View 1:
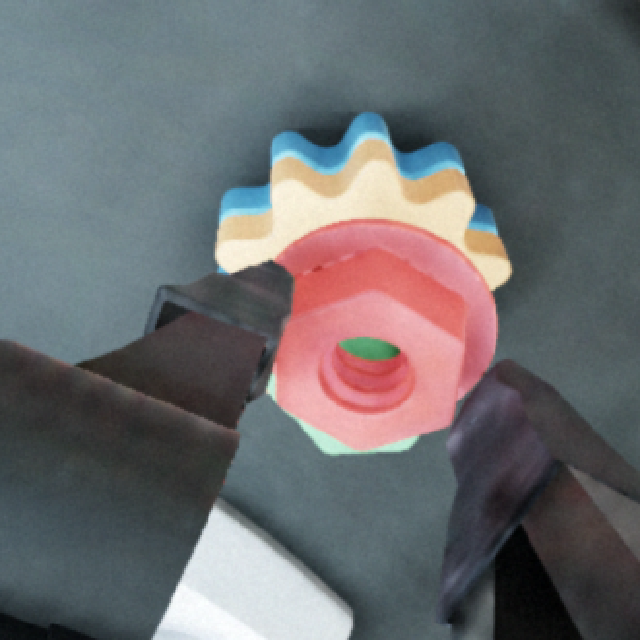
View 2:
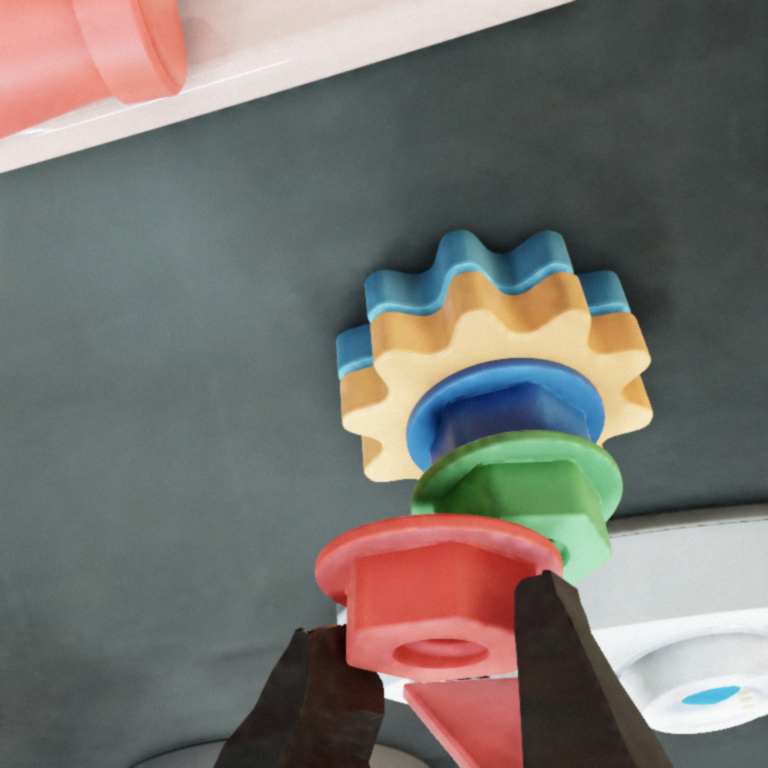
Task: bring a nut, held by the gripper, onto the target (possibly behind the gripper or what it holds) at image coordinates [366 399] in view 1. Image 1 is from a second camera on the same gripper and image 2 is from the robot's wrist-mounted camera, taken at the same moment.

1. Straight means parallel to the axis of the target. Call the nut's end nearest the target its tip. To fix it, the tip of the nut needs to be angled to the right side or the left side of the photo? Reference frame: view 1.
It needs to be angled to the left side.
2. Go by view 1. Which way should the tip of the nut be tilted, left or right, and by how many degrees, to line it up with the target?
Left, 9 degrees
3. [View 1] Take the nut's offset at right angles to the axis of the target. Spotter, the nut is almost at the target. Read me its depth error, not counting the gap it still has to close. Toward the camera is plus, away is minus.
+18.4 mm
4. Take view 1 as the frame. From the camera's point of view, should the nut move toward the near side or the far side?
Toward the far side.
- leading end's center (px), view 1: [374, 322]
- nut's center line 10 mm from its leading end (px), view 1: [368, 365]
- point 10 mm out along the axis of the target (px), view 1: [372, 441]
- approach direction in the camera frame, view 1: [-0.01, -0.59, 0.81]
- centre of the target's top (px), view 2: [529, 562]
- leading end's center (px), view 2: [438, 565]
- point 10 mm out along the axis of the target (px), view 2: [541, 621]
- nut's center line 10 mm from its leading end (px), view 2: [440, 635]
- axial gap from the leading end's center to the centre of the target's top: 0.57 cm
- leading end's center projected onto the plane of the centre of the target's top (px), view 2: [433, 530]
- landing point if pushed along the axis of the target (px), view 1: [370, 300]
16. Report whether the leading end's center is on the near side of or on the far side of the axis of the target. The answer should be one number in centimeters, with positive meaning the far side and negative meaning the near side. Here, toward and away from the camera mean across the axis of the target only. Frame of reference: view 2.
-1.30
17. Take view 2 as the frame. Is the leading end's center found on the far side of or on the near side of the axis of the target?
near side
